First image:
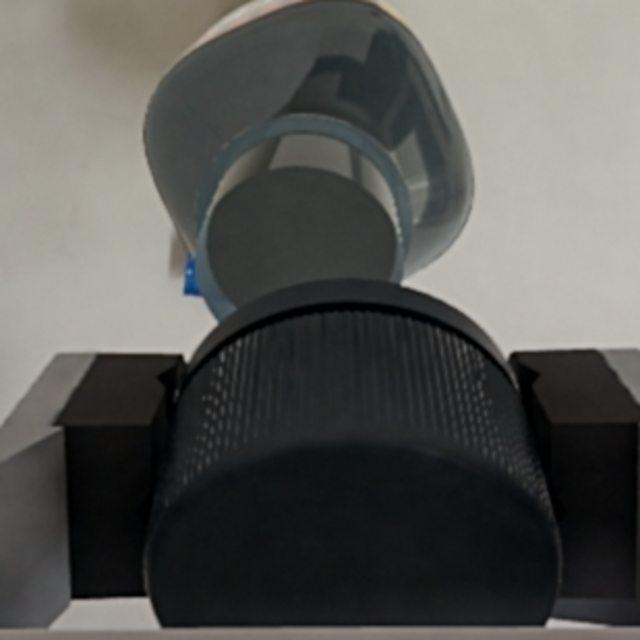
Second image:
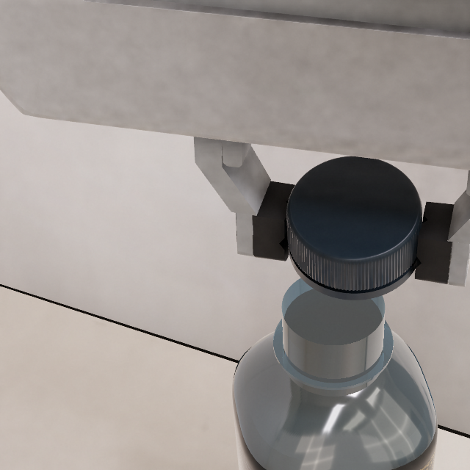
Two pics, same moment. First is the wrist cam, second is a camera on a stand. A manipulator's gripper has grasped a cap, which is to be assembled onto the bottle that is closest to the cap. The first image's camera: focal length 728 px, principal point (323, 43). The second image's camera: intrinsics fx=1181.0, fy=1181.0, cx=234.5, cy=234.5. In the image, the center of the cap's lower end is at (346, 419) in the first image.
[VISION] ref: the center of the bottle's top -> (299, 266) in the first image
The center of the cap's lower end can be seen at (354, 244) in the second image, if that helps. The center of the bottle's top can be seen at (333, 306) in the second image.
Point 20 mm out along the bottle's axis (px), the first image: (291, 340)
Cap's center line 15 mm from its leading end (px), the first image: (351, 551)
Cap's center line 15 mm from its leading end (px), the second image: (354, 213)
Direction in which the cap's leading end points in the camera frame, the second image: [0.09, 0.59, 0.80]
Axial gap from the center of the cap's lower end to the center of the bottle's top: 31.1 mm
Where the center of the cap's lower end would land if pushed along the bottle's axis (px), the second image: (353, 315)
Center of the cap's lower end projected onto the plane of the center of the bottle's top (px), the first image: (343, 282)
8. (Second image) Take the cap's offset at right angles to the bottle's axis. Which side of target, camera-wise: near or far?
Near.
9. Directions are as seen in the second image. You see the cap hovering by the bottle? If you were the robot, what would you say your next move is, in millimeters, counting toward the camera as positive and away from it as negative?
-4.0 mm
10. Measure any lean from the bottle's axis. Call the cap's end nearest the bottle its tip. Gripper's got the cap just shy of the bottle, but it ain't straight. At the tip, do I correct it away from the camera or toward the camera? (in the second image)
Toward
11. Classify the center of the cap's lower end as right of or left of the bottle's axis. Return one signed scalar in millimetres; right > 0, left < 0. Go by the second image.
+6.3
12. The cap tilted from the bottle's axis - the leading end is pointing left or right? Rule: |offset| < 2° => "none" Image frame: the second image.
none
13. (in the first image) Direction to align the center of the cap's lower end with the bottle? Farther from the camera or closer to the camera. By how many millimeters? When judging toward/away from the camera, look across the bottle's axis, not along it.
Closer, 2.5 mm
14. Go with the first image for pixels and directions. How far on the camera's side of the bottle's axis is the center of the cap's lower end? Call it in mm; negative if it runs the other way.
-2.5
